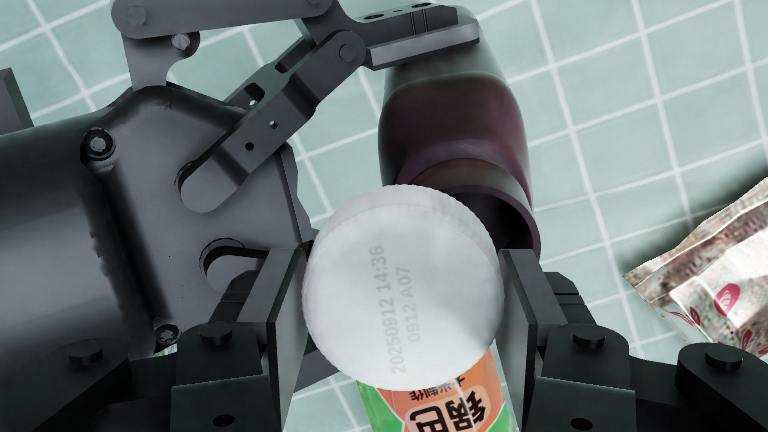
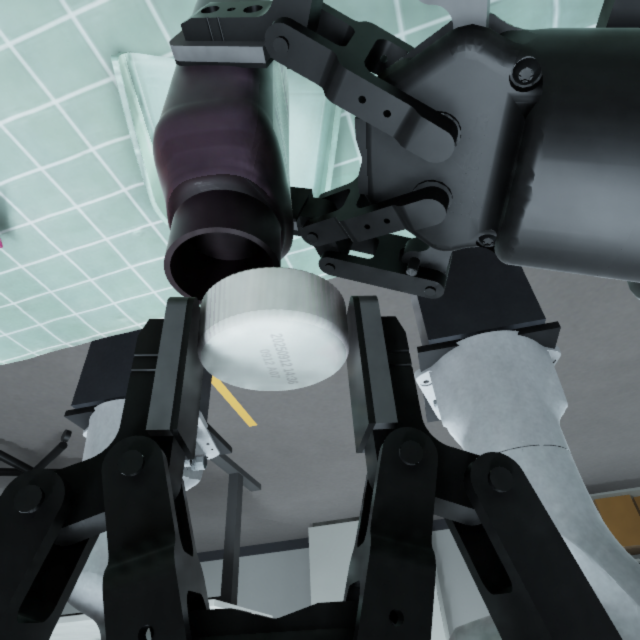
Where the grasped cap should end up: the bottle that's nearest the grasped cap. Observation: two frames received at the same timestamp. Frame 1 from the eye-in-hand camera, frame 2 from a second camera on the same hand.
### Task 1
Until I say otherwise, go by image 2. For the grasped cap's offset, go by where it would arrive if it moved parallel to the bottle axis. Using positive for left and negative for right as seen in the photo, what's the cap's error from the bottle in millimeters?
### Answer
-15.5 mm
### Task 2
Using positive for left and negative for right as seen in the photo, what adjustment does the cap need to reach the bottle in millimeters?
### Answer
+15.5 mm
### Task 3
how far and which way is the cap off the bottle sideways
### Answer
15.5 mm right
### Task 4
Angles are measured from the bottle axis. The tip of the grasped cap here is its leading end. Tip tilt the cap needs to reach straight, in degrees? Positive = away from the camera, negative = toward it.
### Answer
+5°
